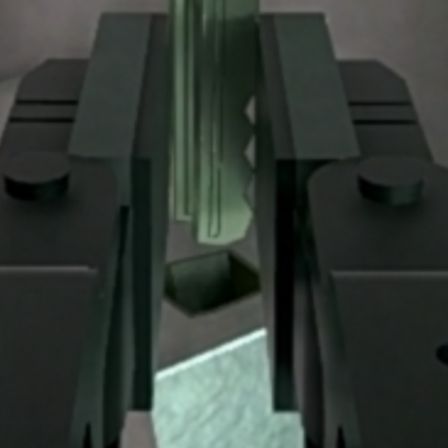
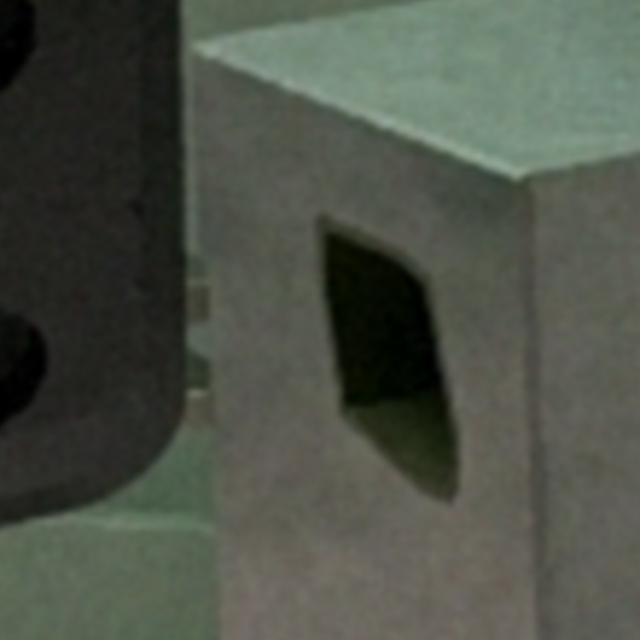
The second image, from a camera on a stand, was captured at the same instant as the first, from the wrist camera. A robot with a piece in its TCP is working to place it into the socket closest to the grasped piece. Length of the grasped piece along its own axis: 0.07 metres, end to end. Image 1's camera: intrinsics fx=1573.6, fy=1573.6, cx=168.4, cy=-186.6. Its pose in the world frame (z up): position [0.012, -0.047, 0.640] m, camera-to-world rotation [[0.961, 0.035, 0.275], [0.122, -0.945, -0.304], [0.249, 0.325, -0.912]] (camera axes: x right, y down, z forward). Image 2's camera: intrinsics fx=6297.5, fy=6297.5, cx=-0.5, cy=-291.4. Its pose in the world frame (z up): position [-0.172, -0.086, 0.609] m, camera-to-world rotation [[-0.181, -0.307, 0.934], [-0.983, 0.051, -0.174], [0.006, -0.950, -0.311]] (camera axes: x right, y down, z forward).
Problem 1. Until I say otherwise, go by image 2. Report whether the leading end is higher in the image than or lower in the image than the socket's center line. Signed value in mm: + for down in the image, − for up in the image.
-2.6
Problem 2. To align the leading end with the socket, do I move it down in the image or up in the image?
Down
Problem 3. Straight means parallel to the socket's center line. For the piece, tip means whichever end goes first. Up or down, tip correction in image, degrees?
Up 6°
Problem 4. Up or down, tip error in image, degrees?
Down 6°
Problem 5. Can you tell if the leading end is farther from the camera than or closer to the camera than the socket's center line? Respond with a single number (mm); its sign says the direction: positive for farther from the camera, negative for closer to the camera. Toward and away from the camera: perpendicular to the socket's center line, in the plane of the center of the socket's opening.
-0.7
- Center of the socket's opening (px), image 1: (206, 280)
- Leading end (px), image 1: (207, 231)
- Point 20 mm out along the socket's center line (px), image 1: (180, 125)
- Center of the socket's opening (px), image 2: (387, 359)
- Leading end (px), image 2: (211, 332)
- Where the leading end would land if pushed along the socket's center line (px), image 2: (383, 298)
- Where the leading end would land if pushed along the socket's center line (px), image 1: (218, 293)
